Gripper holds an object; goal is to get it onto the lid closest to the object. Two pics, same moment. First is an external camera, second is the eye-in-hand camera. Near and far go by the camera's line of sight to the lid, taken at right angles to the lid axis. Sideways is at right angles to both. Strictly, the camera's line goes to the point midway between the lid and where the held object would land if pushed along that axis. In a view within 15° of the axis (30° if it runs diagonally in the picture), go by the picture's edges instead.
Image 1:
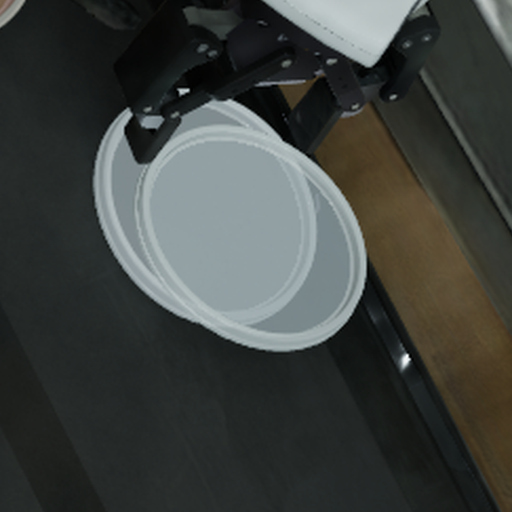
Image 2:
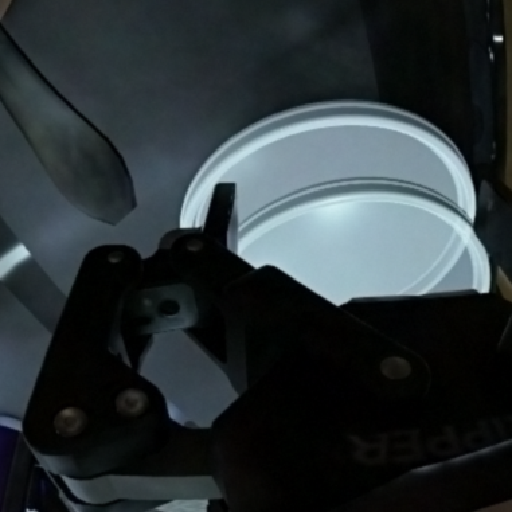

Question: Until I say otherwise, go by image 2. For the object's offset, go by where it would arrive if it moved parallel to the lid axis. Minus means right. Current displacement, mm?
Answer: -0.9 mm

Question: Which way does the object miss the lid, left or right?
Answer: right

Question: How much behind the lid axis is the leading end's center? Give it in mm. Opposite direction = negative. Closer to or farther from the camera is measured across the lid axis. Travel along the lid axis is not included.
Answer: 24.5

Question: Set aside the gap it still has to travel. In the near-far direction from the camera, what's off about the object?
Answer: It's too far from the camera.

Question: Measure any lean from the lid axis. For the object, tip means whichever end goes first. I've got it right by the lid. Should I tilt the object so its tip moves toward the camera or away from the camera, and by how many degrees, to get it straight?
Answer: Tip toward the camera, 10°

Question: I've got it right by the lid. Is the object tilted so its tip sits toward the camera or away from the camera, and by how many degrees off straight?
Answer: Tip away from the camera, 10°
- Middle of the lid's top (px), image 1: [212, 202]
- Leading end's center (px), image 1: [248, 239]
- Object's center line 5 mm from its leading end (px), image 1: [253, 233]
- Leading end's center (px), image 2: [349, 306]
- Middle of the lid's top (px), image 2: [334, 248]
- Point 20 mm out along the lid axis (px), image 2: [342, 287]
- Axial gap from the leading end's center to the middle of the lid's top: 11.4 mm
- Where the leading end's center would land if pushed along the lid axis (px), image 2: [344, 285]
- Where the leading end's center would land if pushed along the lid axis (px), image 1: [235, 248]
